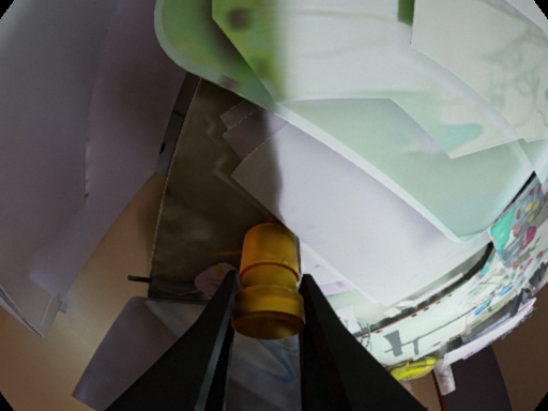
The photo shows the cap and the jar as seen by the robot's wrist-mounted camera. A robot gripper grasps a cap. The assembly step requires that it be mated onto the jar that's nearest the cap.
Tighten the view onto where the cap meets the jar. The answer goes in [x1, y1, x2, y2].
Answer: [190, 220, 310, 340]
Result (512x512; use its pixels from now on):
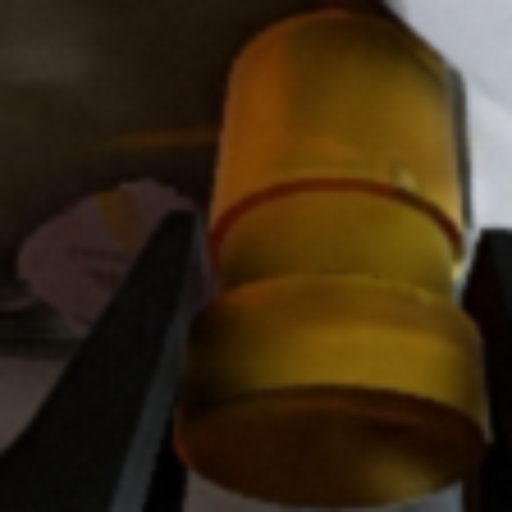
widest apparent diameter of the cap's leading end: 296 px
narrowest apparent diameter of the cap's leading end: 146 px
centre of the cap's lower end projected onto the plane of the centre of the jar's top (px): (333, 329)

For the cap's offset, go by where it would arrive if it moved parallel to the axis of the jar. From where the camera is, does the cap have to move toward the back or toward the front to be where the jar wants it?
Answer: back

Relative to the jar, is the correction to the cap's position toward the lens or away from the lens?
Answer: Away from the lens
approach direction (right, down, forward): [0.00, -0.58, 0.81]
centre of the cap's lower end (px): (333, 355)

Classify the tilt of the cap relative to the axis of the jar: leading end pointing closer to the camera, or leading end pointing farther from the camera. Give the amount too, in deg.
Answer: farther, 0.2°
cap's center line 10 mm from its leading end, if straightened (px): (331, 448)
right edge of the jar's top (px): (458, 340)
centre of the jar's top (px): (334, 340)
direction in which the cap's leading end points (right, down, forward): [0.00, -0.58, 0.82]
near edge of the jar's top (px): (335, 271)
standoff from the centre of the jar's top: 0.0031 m
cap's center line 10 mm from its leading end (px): (331, 448)
